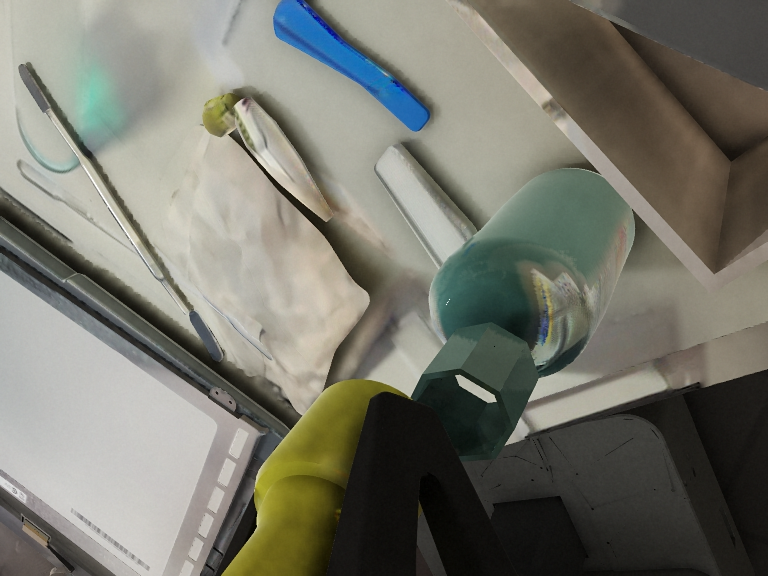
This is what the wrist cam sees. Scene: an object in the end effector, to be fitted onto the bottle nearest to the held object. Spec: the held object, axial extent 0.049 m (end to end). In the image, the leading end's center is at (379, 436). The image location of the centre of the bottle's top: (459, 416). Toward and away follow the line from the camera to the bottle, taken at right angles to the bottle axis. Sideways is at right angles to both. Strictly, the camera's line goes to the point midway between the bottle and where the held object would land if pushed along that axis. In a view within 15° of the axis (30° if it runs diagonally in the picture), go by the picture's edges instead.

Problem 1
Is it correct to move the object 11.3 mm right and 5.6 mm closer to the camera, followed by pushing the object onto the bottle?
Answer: Not yet. Tilt the object's rear end 2.1° left, pivoting on its leading end. Then make that move, and push it straight on.
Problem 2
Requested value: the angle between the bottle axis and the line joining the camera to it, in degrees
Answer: 39.3°
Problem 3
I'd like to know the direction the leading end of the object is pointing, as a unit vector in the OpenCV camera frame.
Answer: [0.40, -0.42, 0.82]
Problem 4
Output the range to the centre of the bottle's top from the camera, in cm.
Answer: 14.9 cm
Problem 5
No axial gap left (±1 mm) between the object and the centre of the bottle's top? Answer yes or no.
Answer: no
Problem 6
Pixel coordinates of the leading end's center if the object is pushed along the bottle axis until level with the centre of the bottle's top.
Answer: (404, 403)
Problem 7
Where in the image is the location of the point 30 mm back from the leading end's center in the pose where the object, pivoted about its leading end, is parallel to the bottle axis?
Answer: (302, 538)
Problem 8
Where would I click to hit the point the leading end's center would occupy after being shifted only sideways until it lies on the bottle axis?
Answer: (437, 452)
